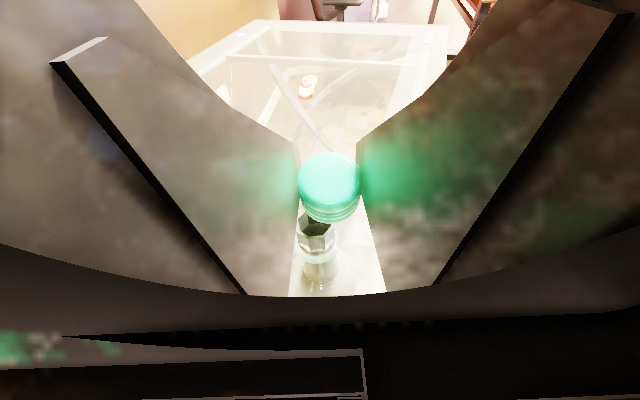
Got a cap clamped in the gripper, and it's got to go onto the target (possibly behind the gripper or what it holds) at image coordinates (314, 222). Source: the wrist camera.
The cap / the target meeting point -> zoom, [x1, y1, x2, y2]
[270, 130, 410, 270]
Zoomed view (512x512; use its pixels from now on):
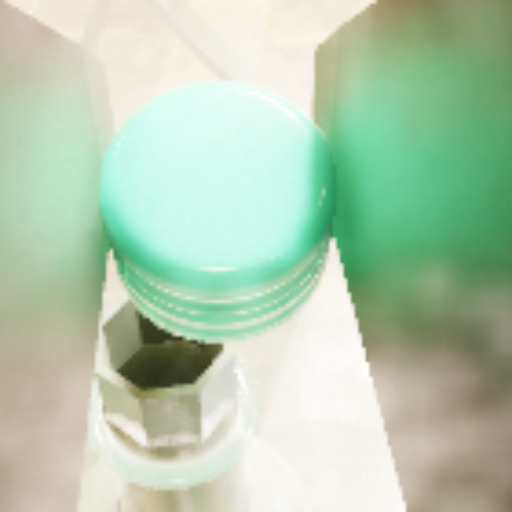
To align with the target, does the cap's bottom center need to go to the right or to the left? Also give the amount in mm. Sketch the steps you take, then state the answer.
Bottom at (220, 242), target at (162, 337)
Gap along the axis ≈ 18.4 mm
Pushed straight on, it lands at (224, 332)
Its miss has a component of 62.4 px to the right
Scale that way ≈ 7.4 px/mm
Offset = 62.4 / 7.4 = 8.4 mm
=> Left, 8.4 mm
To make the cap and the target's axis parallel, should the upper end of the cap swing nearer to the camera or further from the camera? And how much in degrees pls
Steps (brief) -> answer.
Bottom at (220, 242)
10 mm back along its center line: (218, 201)
If it were straight, that would be at (217, 183)
The difference has a component of 16.2 px nearer to the camera
At about 6.49 px/mm, that's 16.2 / 6.49 = 2.5 mm
Its upper end leans asin(2.5 / 10) = 14° that way, so its bottom points further from the camera
=> Further, 14°
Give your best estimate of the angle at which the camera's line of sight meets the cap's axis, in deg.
27°
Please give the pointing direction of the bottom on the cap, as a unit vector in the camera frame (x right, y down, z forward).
[0.06, 0.44, 0.90]
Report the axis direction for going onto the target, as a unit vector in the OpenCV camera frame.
[0.06, 0.65, 0.76]
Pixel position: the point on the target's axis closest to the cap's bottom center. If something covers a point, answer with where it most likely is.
(150, 248)
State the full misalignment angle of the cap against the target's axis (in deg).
14°
